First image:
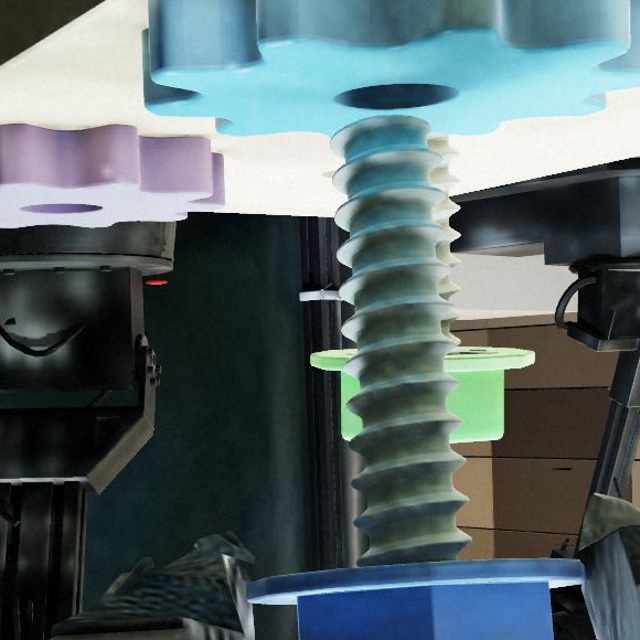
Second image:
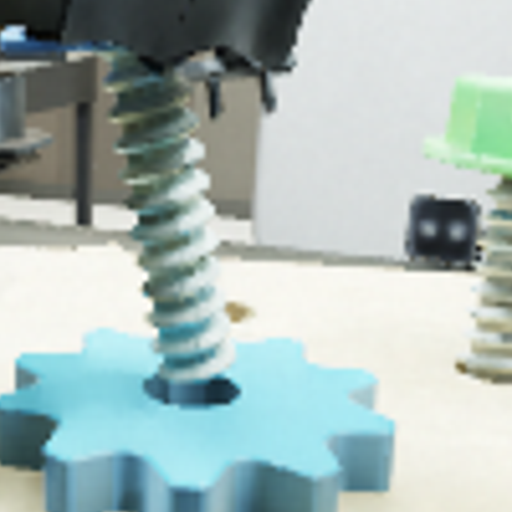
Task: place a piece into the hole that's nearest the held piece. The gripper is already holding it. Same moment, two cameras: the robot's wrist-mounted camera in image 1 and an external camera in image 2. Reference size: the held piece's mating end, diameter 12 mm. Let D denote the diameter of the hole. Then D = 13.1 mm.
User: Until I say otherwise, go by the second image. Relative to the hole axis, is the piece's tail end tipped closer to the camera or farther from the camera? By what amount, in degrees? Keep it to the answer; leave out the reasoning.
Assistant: 4 degrees closer
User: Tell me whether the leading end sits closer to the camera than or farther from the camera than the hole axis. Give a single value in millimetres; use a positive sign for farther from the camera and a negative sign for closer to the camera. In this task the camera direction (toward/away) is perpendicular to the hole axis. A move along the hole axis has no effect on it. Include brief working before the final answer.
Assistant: The second image: leading end at (197, 370), hole at (191, 387)
The first image: leading end at (379, 129), hole at (396, 97)
Let g be the gap along the axis, d the offset away from the second image's camera, and s the offset to the right in the second image
s ≈ 0.7 mm
In the second image it looks 2.4 mm out along the axis: 0.92 g + 0.39 d = 2.4
In the first image it looks -1.8 mm across the axis (right is positive): 0.85 d - 0.53 s = -1.8
Solving: g = 3.3 mm, d = -1.7 mm
=> -1.7
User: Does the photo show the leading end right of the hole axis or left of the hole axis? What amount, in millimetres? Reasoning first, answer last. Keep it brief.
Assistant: Leading end at (197, 370), hole at (191, 387)
Gap along the axis ≈ 3.3 mm
Pushed straight in, it lands at (196, 393)
Its miss has a component of 5.4 px right
Scale that way ≈ 7.44 px/mm
Offset = 5.4 / 7.44 = 0.7 mm
=> 0.7 mm right
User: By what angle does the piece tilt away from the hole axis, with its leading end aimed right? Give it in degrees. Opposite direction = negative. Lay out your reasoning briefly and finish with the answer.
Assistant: Leading end at (197, 370)
30 mm back along its center line: (160, 156)
If it were straight, that would be at (205, 149)
The difference has a component of 44.1 px left
At about 7.92 px/mm, that's 44.1 / 7.92 = 5.6 mm
Its tail end leans asin(5.6 / 30) = 11° that way, so its leading end points right
=> 11
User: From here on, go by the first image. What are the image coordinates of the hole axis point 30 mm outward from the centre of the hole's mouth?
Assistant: (405, 381)
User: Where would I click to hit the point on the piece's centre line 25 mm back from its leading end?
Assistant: (395, 360)
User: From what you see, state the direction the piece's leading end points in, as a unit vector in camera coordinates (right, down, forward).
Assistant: [-0.06, -0.99, 0.16]
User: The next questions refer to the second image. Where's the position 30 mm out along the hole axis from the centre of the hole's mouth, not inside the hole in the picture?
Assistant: (198, 172)
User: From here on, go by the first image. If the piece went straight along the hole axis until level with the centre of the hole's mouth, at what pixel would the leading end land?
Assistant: (378, 98)
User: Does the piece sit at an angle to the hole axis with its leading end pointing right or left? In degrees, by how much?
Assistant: 2 degrees left
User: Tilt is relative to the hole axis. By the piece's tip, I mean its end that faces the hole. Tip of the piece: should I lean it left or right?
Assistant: Right.
